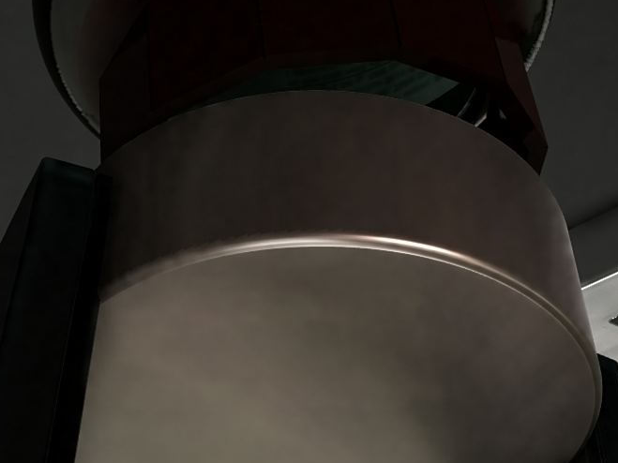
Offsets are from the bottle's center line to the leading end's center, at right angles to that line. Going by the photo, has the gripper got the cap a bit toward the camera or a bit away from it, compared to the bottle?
A bit away from the camera, 2 mm.

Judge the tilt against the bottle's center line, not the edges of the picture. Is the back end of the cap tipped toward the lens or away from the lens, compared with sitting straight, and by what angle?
Toward the lens, 8°

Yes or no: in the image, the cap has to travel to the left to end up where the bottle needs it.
No

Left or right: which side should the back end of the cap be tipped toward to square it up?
Right

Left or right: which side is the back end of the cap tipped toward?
Left
